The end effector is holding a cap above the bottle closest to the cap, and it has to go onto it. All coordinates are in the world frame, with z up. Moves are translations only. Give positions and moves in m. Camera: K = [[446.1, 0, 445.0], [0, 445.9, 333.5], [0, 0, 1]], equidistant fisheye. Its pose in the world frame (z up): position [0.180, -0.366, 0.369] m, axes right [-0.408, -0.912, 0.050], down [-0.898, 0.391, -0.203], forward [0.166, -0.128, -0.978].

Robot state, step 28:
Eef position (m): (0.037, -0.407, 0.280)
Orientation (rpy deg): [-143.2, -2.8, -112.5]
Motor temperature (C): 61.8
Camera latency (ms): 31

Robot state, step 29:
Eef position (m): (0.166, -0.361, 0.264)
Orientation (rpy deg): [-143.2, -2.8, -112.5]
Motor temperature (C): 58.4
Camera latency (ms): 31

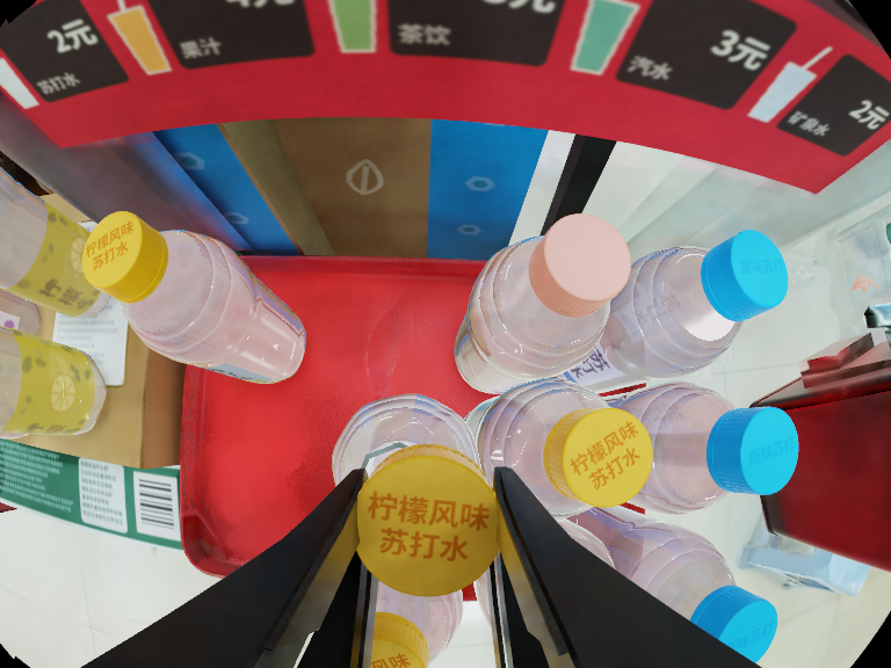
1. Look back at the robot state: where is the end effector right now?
(0.166, -0.361, 0.264)
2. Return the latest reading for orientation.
[-143.2, -2.8, -112.5]
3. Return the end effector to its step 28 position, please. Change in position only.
(-0.129, -0.046, 0.016)
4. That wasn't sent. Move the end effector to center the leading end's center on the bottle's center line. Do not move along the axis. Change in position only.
(0.005, 0.006, 0.000)
